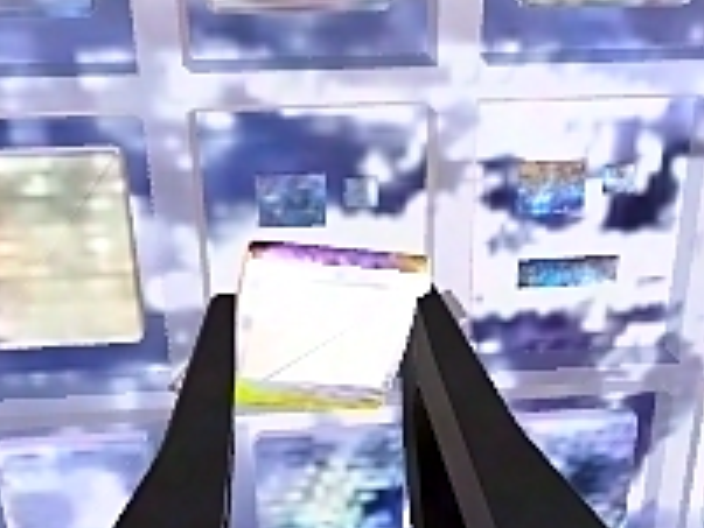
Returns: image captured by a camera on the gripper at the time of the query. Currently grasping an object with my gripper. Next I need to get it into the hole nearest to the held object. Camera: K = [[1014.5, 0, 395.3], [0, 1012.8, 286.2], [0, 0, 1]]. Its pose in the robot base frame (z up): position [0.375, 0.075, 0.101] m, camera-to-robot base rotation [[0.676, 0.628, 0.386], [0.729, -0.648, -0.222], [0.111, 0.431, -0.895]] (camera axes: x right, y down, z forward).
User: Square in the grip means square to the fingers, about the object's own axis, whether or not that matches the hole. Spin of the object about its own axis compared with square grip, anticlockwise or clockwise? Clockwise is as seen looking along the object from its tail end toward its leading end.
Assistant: Clockwise
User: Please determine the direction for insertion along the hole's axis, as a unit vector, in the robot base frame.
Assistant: [0.00, 0.00, -1.00]
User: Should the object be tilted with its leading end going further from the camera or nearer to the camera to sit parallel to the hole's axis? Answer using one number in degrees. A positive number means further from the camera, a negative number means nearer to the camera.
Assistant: 22
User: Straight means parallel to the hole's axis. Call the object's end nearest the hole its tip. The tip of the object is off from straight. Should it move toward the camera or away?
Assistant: away
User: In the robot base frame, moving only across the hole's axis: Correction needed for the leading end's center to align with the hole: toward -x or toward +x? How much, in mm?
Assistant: 4.6 mm -x
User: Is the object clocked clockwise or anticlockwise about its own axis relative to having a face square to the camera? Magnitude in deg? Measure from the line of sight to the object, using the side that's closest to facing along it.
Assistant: 14° clockwise
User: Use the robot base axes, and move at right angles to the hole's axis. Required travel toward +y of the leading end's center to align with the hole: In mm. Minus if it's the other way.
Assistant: 5.0
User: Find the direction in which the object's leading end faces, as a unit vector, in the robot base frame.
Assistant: [-0.28, 0.25, -0.93]
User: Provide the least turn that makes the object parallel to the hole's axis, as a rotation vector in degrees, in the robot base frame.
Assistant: [-15, -16, 0]
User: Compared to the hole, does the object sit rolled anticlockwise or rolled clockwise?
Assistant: Clockwise
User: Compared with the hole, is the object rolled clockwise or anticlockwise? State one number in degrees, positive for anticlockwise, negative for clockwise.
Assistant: -11
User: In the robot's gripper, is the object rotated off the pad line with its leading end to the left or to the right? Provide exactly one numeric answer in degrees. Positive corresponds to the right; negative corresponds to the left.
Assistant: 0
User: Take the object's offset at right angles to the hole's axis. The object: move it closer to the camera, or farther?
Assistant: Closer
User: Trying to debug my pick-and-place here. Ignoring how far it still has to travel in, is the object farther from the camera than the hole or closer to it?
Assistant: Farther
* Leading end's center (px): [319, 318]
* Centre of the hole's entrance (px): [318, 254]
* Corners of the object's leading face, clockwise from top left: [246, 234], [430, 251], [379, 387], [218, 378]
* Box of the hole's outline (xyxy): [186, 104, 438, 388]
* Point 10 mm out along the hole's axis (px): [321, 281]
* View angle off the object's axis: 49°
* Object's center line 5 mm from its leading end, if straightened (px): [320, 334]
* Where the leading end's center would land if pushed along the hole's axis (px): [316, 293]
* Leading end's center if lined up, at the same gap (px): [321, 277]
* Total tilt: 22°
